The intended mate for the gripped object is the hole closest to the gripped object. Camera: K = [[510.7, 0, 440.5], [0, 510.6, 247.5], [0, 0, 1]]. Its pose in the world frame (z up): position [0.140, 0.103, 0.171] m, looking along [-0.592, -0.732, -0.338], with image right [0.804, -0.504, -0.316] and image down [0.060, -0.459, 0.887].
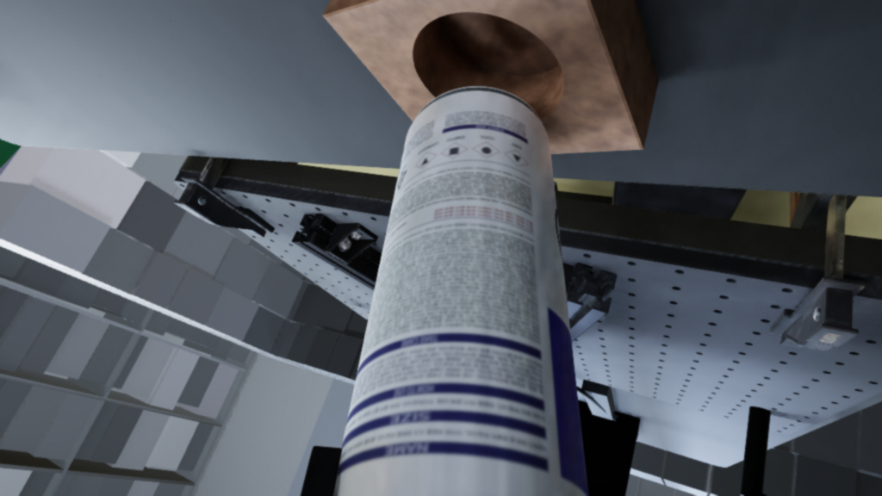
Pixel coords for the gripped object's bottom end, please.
(476, 147)

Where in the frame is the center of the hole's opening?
(486, 76)

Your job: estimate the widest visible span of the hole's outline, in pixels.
157 px

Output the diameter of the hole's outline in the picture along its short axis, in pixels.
105 px

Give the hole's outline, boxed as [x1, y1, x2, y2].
[412, 12, 564, 125]

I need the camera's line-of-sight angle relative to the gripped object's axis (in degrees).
36.3°

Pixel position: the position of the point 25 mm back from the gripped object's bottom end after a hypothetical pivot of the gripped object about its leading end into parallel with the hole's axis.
(459, 197)

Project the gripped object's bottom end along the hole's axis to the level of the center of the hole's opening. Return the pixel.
(488, 115)

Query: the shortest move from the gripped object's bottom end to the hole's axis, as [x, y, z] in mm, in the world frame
[10.1, 22.0, 0.0]

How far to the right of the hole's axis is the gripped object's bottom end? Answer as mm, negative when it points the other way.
6

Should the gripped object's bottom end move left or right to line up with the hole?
Left

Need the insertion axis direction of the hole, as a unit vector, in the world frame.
[0.00, 0.00, -1.00]

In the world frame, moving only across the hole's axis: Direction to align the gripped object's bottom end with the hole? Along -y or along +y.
+y

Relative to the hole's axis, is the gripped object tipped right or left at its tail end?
Right

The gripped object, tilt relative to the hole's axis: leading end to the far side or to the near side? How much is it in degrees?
Far side, 23.5°

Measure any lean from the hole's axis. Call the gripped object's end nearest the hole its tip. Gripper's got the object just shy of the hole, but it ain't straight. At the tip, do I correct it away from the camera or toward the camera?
Toward

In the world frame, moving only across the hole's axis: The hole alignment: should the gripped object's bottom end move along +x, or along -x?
+x

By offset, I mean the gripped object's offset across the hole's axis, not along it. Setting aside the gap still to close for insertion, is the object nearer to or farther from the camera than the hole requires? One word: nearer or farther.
farther
